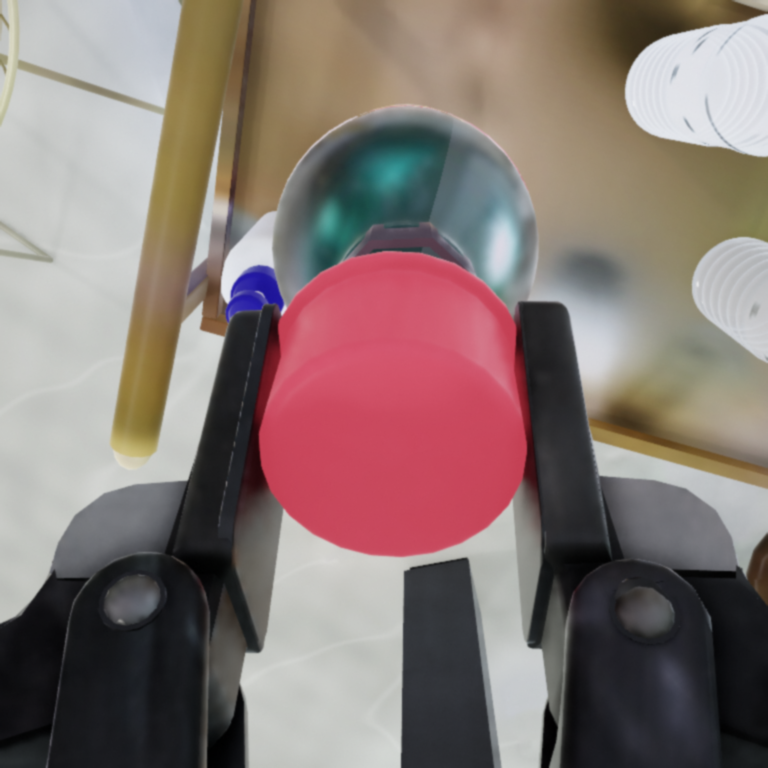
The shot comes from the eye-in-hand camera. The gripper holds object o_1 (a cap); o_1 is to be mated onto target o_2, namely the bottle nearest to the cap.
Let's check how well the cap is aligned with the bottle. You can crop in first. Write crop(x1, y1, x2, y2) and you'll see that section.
crop(160, 120, 610, 570)
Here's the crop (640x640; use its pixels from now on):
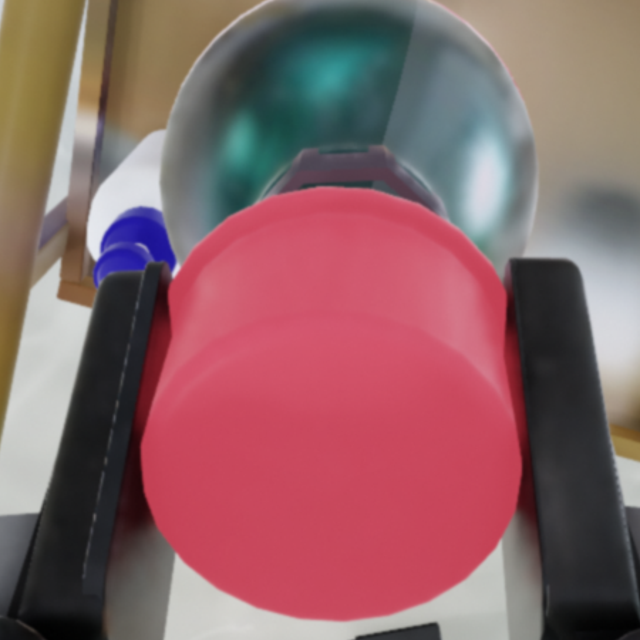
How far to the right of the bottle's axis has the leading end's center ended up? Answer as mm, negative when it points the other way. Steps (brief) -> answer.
Leading end at (337, 349), bottle at (348, 275)
Gap along the axis ≈ 27.0 mm
Pushed straight on, it lands at (341, 274)
Its miss has a component of 6.3 px left
Scale that way ≈ 8.73 px/mm
Offset = 6.3 / 8.73 = 0.7 mm
=> -0.7
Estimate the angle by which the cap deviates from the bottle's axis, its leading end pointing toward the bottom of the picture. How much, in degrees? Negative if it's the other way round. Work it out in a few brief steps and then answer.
Leading end at (337, 349)
20 mm back along its center line: (329, 481)
If it were straight, that would be at (332, 433)
The difference has a component of 51.3 px toward the bottom of the picture
At about 11.86 px/mm, that's 51.3 / 11.86 = 4.3 mm
Its rear end leans asin(4.3 / 20) = 12° that way, so its leading end points toward the top of the picture
=> -12
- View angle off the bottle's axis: 15 degrees
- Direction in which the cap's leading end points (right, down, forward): [0.04, -0.53, 0.84]
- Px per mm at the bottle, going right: 8.7
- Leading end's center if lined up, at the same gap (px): (345, 350)
